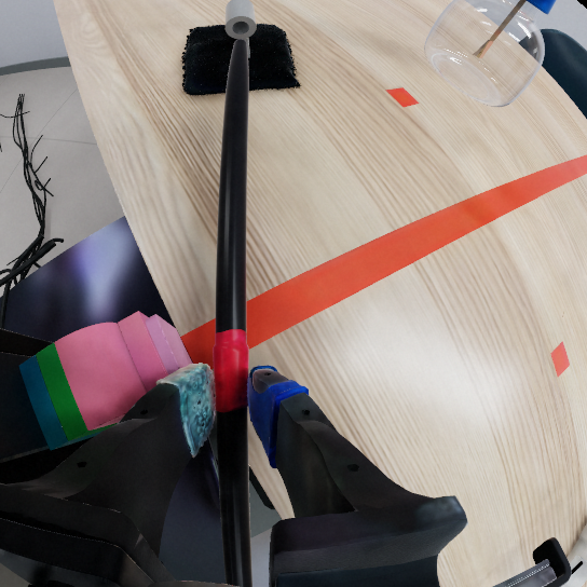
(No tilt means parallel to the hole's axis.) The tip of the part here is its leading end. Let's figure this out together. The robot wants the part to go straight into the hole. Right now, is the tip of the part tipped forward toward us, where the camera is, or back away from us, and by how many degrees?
Forward toward us, 3.6 degrees.

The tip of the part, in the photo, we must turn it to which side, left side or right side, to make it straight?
left

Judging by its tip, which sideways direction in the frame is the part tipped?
Right

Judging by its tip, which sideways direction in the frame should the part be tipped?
Left
